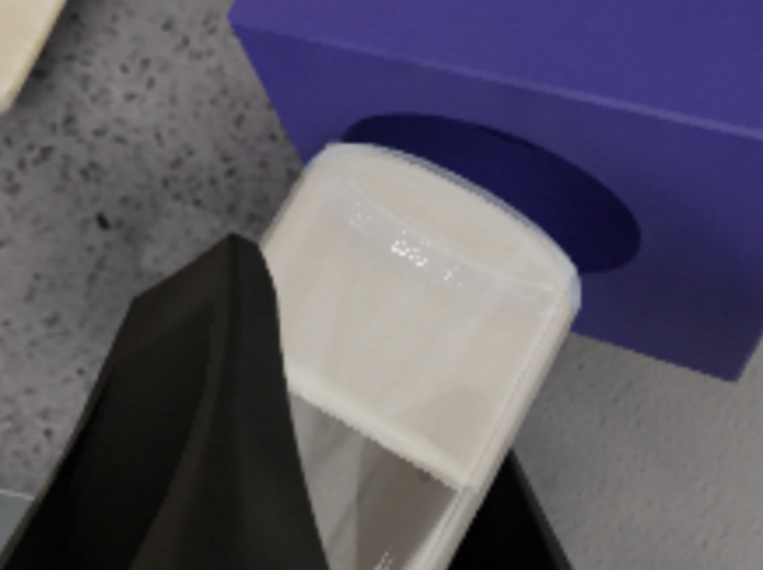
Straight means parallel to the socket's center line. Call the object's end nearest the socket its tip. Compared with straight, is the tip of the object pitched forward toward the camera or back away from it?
The tip is pitched forward toward the camera.
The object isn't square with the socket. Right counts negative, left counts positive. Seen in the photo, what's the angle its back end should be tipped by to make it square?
-7°
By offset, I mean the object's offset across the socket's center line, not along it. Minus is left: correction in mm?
3.3 mm
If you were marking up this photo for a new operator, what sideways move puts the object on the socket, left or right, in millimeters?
Right, 3.3 mm
